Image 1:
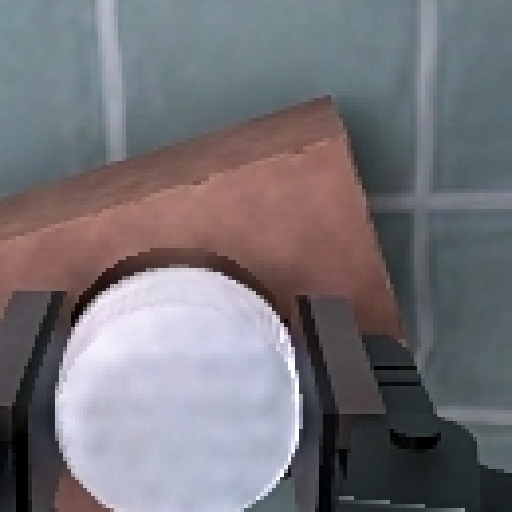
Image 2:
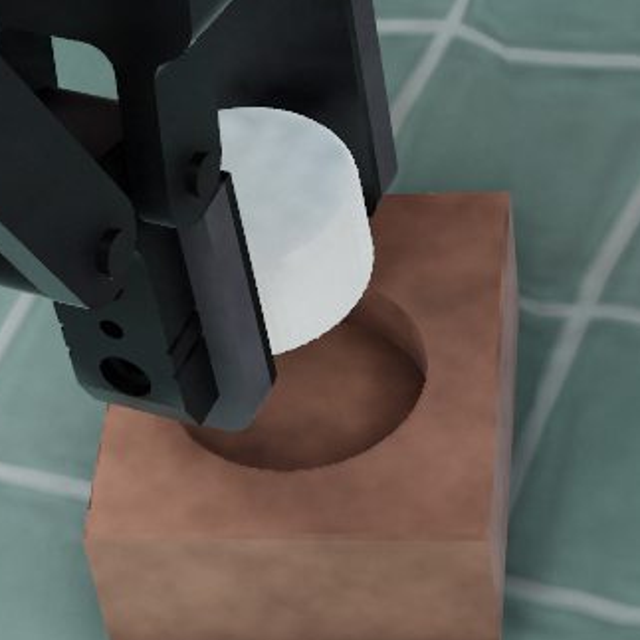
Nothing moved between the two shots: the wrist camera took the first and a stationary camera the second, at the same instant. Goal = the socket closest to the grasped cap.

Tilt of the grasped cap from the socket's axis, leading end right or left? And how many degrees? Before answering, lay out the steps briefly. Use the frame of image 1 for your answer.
Leading end at [179, 375]
10 mm back along its center line: [178, 409]
If it were straight, that would be at [178, 411]
The difference has a component of 0.1 px left
At about 8.14 px/mm, that's 0.1 / 8.14 = 0.0 mm
Its back end leans asin(0.0 / 10) = 0° that way
Final answer: 0°
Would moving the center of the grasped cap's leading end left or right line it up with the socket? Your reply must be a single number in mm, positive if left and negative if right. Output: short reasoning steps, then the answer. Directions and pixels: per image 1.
Leading end at [179, 375], socket at [177, 353]
Gap along the axis ≈ 16.4 mm
Pushed straight in, it lands at [180, 324]
Its miss has a component of 1.8 px right
Scale that way ≈ 6.97 px/mm
Offset = 1.8 / 6.97 = 0.3 mm
Final answer: 0.3
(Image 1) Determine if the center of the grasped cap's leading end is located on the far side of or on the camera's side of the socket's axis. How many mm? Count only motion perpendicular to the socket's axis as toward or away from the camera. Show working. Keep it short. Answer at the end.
Image 1: leading end at [179, 375], socket at [177, 353]
Image 2: leading end at [249, 270], socket at [297, 371]
Let g be the gap along the axis, d the offset away from image 1's camera, and s the offset to the right in image 1
s ≈ 0.3 mm
In image 1 it looks 2.9 mm out along the axis: 0.43 g + 0.9 d = 2.9
In image 2 it looks 13.0 mm out along the axis: 0.68 g - 0.39 d + 0.62 s = 13.0
Solving: g = 16.2 mm, d = -4.5 mm
Final answer: camera's side, 4.5 mm
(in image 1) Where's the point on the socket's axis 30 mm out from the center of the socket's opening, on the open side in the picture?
[174, 458]
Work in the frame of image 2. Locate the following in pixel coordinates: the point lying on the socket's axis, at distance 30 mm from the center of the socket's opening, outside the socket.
[268, 199]
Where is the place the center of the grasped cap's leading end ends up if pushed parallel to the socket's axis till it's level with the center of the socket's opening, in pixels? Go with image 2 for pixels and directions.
[265, 360]
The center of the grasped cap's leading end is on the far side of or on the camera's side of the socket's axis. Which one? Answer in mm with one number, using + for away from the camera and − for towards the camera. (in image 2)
2.6
